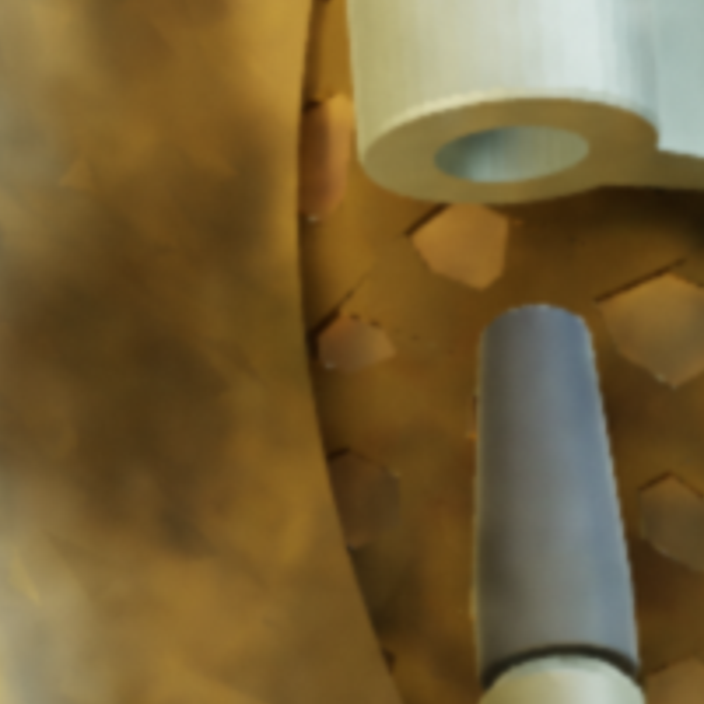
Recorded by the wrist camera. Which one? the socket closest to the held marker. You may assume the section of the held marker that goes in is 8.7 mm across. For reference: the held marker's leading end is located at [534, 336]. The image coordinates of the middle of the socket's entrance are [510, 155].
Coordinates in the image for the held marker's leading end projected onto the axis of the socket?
[525, 346]
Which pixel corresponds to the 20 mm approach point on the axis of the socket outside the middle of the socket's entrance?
[533, 463]
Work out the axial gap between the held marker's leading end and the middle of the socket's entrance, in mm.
12 mm
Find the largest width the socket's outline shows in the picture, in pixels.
155 px
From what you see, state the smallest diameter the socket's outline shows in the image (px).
54 px
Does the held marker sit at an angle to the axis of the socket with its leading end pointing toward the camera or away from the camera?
away
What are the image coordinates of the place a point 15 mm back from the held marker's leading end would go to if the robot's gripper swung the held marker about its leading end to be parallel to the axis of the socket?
[551, 571]
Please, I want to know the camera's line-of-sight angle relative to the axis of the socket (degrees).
71 degrees
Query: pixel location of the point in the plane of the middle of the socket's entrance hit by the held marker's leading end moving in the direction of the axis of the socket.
[519, 141]
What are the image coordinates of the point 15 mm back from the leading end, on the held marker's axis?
[549, 544]
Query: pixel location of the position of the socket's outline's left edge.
[433, 161]
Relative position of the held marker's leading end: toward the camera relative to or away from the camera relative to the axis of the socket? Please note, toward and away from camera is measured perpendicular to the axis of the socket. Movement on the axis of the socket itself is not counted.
toward
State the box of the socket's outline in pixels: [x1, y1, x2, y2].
[433, 126, 587, 181]
